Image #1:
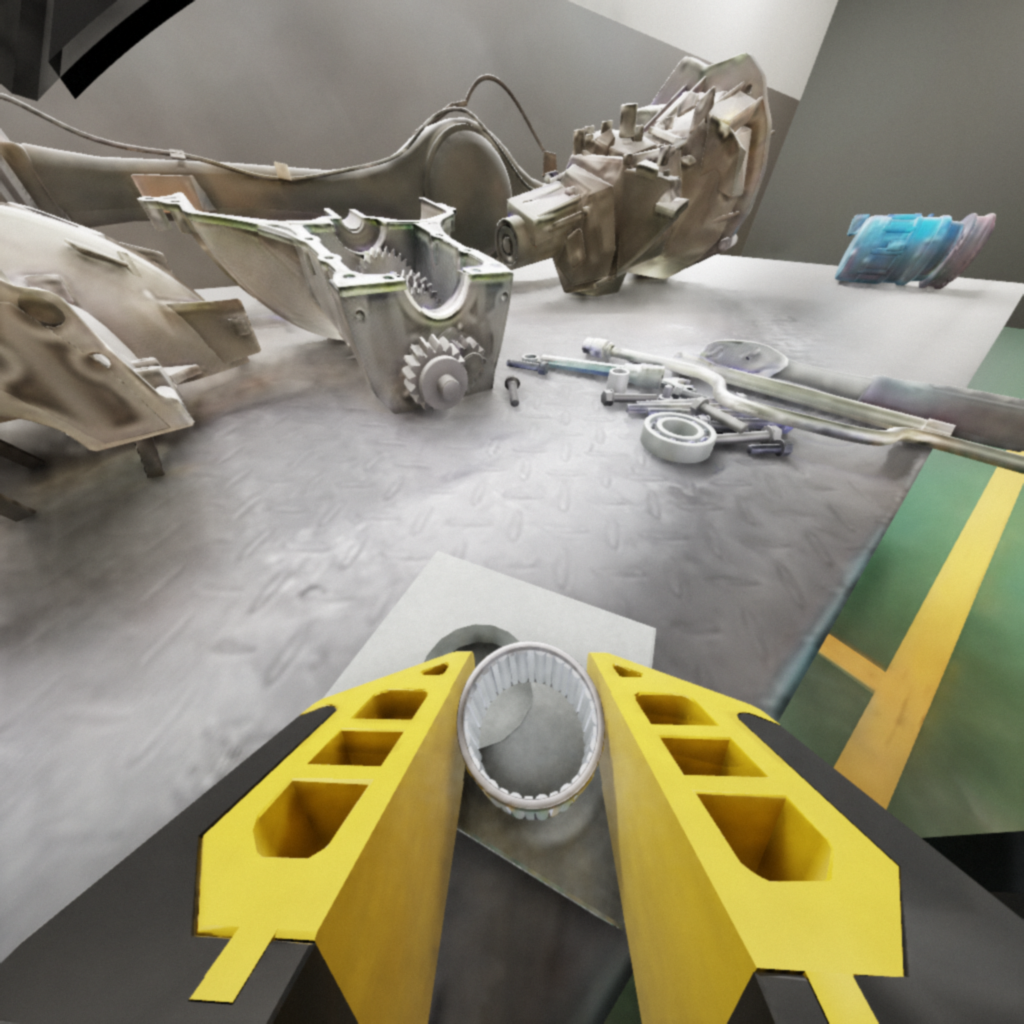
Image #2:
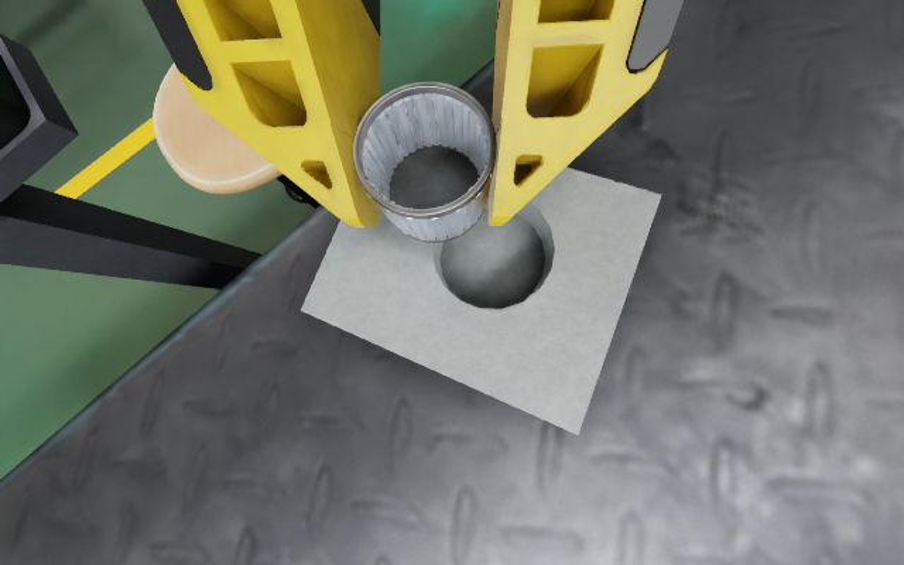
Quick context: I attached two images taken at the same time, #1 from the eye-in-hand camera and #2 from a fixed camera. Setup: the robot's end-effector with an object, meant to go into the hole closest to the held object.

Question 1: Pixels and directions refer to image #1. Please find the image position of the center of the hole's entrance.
(476, 678)
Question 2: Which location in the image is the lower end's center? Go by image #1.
(531, 739)
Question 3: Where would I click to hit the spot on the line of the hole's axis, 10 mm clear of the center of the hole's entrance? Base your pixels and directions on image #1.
(474, 664)
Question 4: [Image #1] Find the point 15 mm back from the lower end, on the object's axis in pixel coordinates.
(530, 721)
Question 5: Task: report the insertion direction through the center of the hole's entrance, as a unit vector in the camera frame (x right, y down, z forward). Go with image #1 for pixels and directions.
[-0.01, 0.74, 0.68]
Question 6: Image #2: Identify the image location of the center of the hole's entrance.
(491, 248)
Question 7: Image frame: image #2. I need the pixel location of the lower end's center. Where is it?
(435, 192)
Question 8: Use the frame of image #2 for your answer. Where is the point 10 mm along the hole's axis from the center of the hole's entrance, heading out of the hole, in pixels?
(492, 239)
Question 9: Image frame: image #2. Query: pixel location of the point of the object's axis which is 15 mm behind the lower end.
(428, 164)
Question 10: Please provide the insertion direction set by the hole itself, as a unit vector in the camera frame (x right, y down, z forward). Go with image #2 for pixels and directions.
[0.13, 0.13, 0.98]
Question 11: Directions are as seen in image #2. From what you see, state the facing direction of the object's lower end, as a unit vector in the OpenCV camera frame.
[0.06, 0.13, 0.99]
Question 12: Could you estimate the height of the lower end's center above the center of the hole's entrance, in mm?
4.6
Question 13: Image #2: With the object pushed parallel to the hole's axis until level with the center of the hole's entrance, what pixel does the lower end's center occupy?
(438, 198)
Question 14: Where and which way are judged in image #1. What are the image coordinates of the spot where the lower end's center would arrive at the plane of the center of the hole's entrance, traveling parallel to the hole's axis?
(530, 743)
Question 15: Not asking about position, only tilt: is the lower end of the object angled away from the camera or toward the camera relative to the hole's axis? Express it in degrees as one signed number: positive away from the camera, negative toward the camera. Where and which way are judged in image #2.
1
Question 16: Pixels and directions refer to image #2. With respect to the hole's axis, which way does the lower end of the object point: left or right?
left
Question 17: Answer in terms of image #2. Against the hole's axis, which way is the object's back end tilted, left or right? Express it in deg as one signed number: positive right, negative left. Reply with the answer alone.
4
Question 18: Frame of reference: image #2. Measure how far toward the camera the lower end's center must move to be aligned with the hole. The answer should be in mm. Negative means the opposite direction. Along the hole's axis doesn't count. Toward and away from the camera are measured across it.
20.0
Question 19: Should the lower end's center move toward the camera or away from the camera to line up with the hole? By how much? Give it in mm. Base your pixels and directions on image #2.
20.0 mm toward
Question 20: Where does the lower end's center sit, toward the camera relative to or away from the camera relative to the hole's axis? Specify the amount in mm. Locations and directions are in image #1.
18.0 mm toward
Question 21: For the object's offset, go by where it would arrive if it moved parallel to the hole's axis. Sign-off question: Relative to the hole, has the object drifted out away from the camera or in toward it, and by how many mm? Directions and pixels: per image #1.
In toward the camera, 18.0 mm
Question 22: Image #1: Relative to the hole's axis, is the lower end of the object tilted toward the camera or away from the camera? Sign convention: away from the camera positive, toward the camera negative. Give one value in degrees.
0
